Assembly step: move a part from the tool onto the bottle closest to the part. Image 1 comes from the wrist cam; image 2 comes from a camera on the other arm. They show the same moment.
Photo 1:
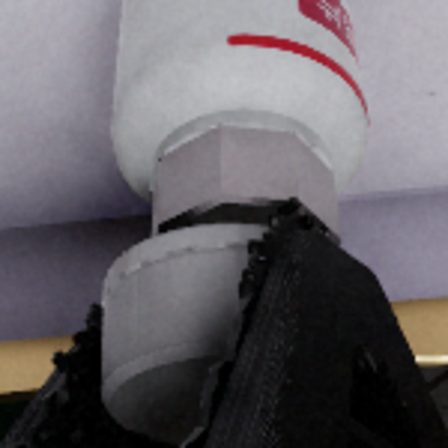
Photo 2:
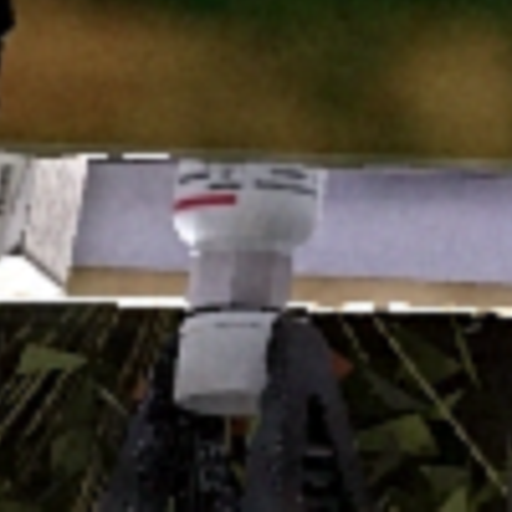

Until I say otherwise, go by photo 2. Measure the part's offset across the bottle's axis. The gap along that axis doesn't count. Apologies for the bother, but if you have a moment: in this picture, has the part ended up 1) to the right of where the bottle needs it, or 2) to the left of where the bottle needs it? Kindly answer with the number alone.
1
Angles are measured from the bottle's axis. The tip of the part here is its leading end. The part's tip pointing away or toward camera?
away
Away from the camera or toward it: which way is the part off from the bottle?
toward
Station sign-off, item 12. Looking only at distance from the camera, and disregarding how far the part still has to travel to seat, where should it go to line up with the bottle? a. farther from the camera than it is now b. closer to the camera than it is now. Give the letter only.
a
